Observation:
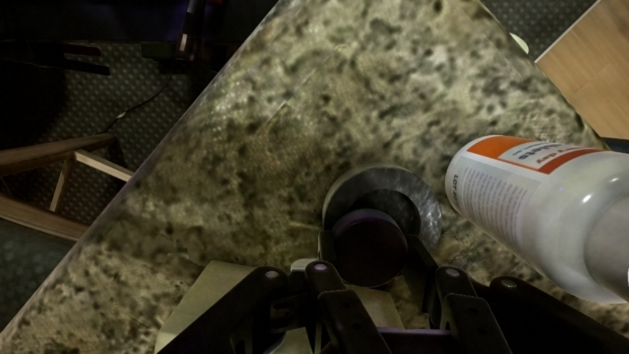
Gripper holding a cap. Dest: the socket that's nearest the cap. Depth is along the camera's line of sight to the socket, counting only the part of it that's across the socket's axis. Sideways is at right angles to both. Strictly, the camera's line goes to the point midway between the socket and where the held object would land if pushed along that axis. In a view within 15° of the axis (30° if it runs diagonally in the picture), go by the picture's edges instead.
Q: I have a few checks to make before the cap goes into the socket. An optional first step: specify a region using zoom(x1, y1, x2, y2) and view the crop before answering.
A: zoom(310, 170, 480, 340)
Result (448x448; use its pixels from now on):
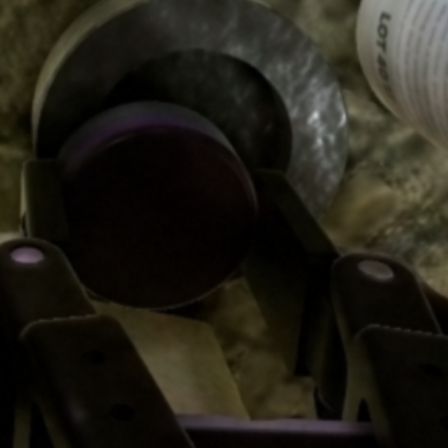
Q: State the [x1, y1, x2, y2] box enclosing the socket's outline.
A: [90, 49, 292, 239]
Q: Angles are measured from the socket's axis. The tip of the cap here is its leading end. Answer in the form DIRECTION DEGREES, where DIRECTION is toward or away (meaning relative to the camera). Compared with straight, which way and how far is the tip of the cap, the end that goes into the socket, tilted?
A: toward 4
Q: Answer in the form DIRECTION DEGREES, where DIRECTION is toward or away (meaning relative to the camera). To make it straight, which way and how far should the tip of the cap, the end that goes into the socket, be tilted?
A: away 4
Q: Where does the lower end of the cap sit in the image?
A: [144, 189]
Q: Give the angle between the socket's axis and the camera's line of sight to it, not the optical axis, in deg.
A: 24 deg
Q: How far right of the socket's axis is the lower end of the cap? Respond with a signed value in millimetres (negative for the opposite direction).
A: -12
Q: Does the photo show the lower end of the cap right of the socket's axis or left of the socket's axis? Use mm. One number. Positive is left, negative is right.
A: 12
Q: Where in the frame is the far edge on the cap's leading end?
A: [179, 266]
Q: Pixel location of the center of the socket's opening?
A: [191, 146]
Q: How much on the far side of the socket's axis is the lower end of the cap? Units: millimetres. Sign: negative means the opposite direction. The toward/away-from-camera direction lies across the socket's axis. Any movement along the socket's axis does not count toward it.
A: 4
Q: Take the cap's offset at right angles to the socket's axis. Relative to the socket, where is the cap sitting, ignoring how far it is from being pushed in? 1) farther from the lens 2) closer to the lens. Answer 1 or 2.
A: 1
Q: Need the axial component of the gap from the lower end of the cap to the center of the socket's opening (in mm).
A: 1 mm
